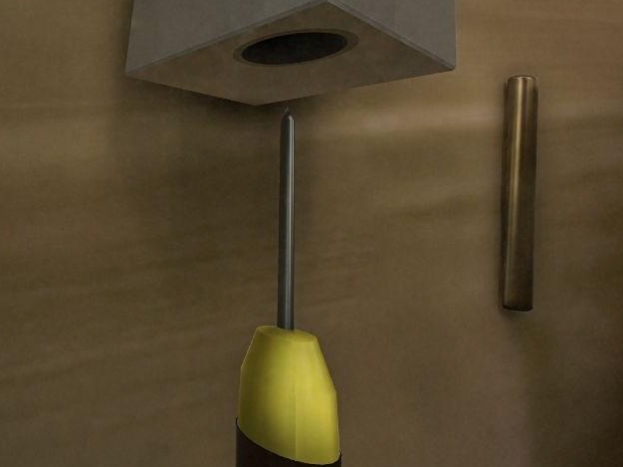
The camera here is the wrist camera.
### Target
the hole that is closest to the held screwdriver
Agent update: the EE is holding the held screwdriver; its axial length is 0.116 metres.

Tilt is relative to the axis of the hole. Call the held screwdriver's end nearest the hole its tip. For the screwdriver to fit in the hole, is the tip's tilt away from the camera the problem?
Yes
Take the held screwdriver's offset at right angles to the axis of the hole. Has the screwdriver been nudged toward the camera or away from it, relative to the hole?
Toward it
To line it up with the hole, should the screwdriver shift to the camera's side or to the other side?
the other side
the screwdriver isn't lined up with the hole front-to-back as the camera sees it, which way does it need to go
back, away from the camera
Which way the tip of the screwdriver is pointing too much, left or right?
It points too much to the left.
